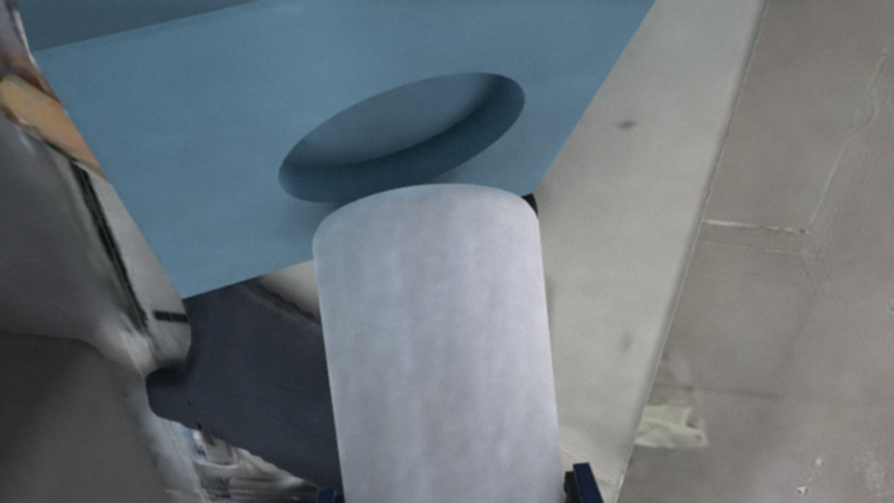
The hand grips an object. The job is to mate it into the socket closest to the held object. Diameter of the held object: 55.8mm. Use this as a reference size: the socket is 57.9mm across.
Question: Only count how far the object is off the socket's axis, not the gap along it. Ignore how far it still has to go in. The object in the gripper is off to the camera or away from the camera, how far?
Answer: Away from the camera, 24.2 mm.
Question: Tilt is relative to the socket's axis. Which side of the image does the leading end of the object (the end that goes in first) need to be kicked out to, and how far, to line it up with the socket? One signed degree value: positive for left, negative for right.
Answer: 13°
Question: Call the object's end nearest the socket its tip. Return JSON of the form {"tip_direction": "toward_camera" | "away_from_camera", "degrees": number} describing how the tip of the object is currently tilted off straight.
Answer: {"tip_direction": "away_from_camera", "degrees": 5}
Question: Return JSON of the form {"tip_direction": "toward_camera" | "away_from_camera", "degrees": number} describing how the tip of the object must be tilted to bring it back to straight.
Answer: {"tip_direction": "toward_camera", "degrees": 5}
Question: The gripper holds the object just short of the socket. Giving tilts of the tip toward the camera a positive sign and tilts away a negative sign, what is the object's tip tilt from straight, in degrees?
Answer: -5°
